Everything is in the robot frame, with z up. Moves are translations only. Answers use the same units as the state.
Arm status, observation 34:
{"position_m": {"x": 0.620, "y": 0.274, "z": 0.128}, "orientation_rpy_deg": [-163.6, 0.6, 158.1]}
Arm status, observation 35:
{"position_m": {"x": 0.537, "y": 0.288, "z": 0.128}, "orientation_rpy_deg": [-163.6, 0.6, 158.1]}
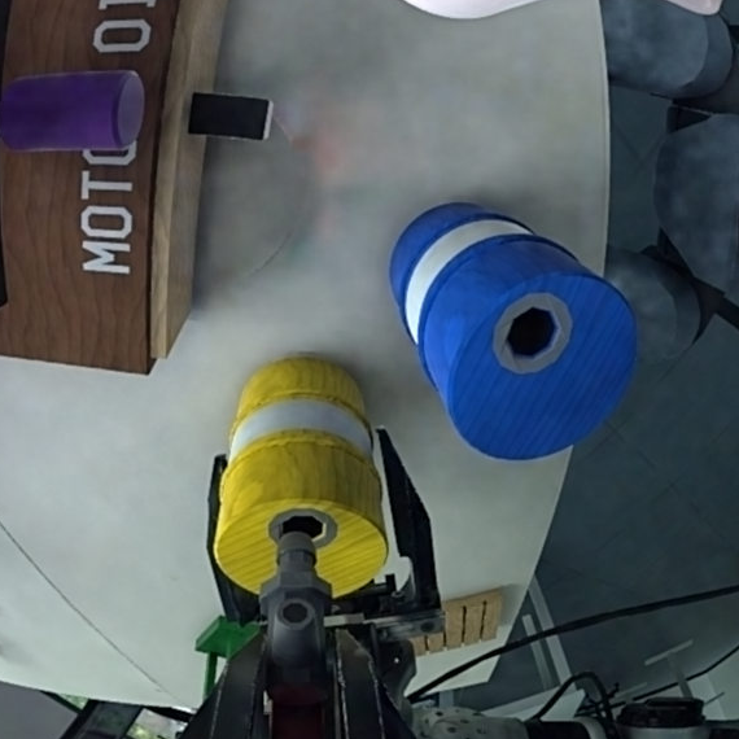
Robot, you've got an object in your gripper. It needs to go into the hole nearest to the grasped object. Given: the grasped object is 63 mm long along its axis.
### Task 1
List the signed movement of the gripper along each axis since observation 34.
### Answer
{"x": -0.083, "y": 0.014, "z": 0.000}

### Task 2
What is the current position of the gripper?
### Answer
{"x": 0.537, "y": 0.288, "z": 0.128}

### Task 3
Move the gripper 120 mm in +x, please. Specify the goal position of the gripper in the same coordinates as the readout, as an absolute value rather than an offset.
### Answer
{"x": 0.657, "y": 0.288, "z": 0.128}
